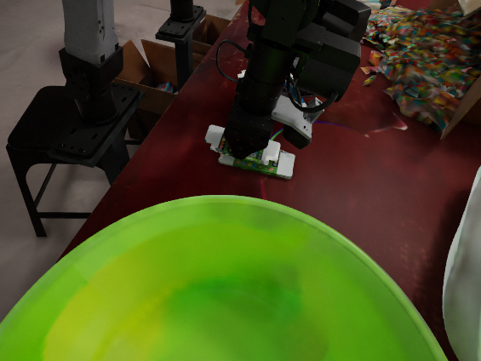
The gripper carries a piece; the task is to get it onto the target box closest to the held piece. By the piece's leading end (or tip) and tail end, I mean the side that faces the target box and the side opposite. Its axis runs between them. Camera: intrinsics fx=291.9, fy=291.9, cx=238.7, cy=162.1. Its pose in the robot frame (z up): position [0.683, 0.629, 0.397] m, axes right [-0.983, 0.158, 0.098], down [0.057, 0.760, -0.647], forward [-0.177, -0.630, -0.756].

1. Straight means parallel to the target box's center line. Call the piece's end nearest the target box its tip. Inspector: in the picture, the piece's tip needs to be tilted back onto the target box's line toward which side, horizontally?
Right
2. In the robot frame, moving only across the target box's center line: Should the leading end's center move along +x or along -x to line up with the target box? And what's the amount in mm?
-x, 28.0 mm
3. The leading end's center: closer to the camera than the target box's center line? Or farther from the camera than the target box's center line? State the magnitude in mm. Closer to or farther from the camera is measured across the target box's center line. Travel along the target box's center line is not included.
Hard to tell from this view: probably between 5.0 mm closer and 5.0 mm farther. I'd look again from closer, or from another side.
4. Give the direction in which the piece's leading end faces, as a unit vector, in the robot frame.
[0.07, -0.04, -1.00]
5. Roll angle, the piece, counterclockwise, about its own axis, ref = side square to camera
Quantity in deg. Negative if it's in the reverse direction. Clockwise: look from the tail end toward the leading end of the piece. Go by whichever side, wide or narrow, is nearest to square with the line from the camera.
0
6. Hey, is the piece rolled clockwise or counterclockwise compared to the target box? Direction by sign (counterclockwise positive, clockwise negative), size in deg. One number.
1
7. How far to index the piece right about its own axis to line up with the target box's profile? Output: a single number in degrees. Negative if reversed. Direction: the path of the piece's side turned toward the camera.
-1
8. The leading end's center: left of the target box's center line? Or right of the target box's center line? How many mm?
Left, 29.9 mm
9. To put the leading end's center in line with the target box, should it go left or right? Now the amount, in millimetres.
Right, 29.9 mm
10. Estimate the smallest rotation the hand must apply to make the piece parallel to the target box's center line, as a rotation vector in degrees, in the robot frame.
[2, 4, 0]
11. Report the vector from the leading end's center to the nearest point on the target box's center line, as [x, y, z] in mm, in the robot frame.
[-28.0, 10.7, 0.0]
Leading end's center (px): (242, 145)
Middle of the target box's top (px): (257, 156)
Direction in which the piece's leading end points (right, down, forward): [-0.17, 0.62, 0.76]
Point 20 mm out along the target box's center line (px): (259, 148)
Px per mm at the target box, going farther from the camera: 0.4
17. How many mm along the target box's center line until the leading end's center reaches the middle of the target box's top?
Hard to tell from this far: about 0 to 52 mm. A closer look would help.
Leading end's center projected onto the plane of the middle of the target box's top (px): (241, 152)
